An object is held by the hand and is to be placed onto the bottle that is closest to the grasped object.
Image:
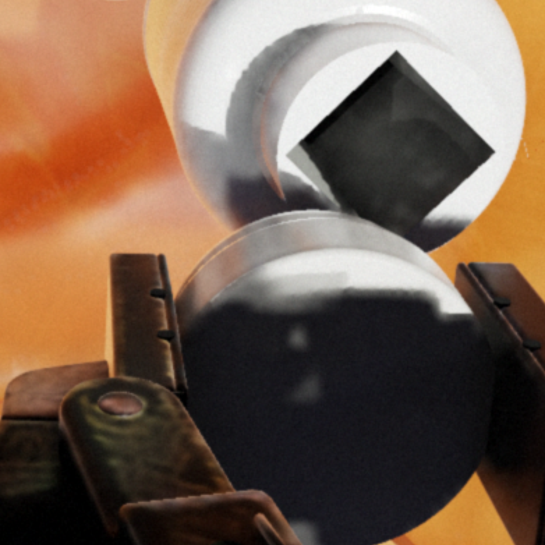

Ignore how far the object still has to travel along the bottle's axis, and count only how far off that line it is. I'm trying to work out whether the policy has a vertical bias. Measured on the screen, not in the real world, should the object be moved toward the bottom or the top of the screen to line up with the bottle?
Top

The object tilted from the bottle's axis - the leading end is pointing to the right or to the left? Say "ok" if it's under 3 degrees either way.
ok

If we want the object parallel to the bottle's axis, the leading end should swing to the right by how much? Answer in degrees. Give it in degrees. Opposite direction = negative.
-1

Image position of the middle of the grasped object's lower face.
(306,343)

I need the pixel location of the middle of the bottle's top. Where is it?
(390,153)

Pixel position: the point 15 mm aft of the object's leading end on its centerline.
(328,400)

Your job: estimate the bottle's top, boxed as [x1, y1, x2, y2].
[276, 40, 503, 261]

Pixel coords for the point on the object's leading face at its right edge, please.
(446,342)

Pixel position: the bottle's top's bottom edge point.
(384,262)

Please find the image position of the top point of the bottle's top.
(397,40)

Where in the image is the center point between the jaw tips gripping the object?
(302,326)

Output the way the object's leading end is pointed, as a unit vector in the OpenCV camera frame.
[-0.01, -0.26, 0.97]

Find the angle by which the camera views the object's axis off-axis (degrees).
28 degrees

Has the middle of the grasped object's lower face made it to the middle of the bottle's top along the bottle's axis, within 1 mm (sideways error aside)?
no

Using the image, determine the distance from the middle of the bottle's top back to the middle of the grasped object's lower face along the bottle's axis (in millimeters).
19.1 mm

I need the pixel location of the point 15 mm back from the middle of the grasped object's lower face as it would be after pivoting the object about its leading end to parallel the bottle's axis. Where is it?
(331,398)
